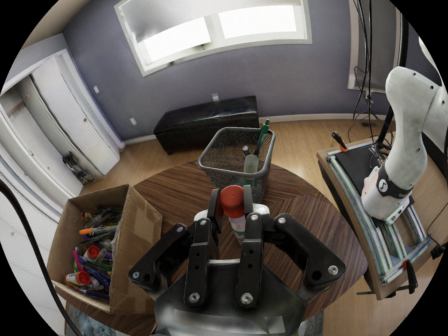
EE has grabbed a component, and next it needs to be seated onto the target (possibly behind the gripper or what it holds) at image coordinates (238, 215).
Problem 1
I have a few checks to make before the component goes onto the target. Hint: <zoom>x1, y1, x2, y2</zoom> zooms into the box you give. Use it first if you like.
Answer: <zoom>190, 160, 290, 260</zoom>
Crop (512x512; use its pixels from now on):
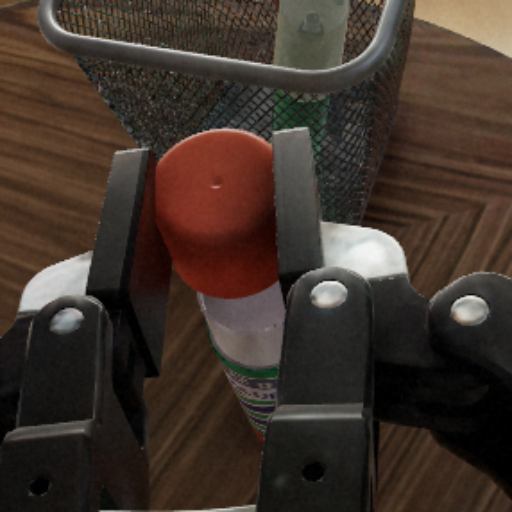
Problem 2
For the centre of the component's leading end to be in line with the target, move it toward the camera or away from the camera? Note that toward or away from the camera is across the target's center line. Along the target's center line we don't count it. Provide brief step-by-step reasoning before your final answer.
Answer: Leading end at [234, 240], target at [250, 285]
Gap along the axis ≈ 15.3 mm
Pushed straight on, it lands at [245, 274]
Its miss has a component of 11.7 px away from the camera
Scale that way ≈ 4.09 px/mm
Offset = 11.7 / 4.09 = 2.9 mm
Final answer: toward
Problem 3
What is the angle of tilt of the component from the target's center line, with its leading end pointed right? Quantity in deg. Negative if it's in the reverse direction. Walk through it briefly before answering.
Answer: Leading end at [234, 240]
20 mm back along its center line: [217, 187]
If it were straight, that would be at [217, 188]
The difference has a component of 0.6 px right
At about 5.54 px/mm, that's 0.6 / 5.54 = 0.1 mm
Its top leans asin(0.1 / 20) = 0° that way
Final answer: 0
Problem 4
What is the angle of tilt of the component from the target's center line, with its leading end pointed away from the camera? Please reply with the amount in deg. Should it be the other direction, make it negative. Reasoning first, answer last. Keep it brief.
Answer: Leading end at [234, 240]
20 mm back along its center line: [217, 187]
If it were straight, that would be at [217, 188]
The difference has a component of 1.0 px away from the camera
At about 4.57 px/mm, that's 1.0 / 4.57 = 0.2 mm
Its top leans asin(0.2 / 20) = 1° that way, so its leading end points toward the camera
Final answer: -1
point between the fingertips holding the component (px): [221, 179]
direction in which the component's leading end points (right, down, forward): [0.21, 0.68, 0.70]
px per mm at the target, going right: 4.7
